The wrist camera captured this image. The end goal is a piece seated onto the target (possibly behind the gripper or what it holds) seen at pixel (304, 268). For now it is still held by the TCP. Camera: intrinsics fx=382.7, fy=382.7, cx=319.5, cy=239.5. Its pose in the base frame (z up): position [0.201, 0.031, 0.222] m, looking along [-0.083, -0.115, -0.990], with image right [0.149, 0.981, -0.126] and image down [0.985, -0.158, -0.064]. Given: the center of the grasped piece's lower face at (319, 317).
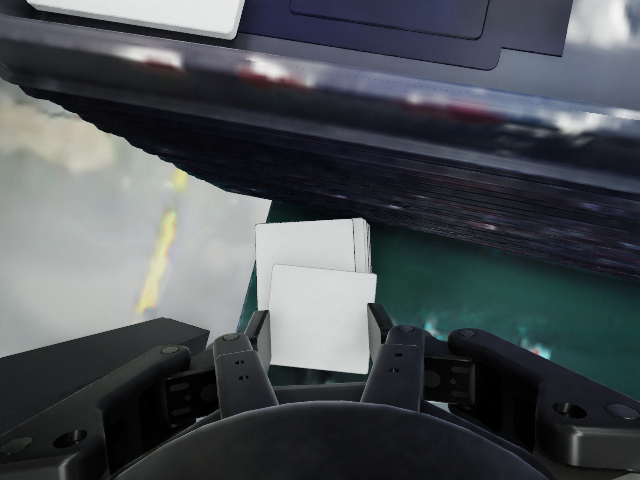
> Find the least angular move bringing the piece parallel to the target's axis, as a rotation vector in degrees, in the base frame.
[7, -2, 0]
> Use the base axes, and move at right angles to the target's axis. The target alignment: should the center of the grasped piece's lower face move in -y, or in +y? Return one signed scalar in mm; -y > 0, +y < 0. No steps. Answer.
4.3
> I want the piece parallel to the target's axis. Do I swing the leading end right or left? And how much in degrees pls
right, 7 deg
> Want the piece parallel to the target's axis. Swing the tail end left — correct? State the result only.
yes
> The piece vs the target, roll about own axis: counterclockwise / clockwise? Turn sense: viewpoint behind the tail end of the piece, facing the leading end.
clockwise
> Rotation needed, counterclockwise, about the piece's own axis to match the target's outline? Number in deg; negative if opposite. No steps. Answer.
8
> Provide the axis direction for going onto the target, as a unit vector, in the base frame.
[0.00, 0.00, -1.00]
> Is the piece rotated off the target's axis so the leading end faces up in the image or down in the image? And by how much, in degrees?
up, 1 deg
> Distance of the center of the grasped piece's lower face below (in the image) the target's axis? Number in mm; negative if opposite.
22.5
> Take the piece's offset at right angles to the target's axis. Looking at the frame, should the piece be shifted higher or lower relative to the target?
Higher
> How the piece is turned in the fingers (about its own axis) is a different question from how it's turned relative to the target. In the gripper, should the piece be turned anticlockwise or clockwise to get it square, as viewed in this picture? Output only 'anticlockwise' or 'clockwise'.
anticlockwise
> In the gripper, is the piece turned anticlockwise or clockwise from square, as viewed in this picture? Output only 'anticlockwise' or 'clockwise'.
clockwise
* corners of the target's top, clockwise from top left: (254, 223), (353, 217), (358, 315), (257, 318)
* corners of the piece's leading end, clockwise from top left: (273, 263), (376, 273), (367, 373), (262, 362)
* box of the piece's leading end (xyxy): [262, 263, 376, 373]
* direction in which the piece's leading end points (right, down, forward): [0.00, 0.05, 1.00]
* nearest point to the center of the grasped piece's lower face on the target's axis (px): (303, 268)
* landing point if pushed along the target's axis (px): (321, 316)
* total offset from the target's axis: 23.8 mm
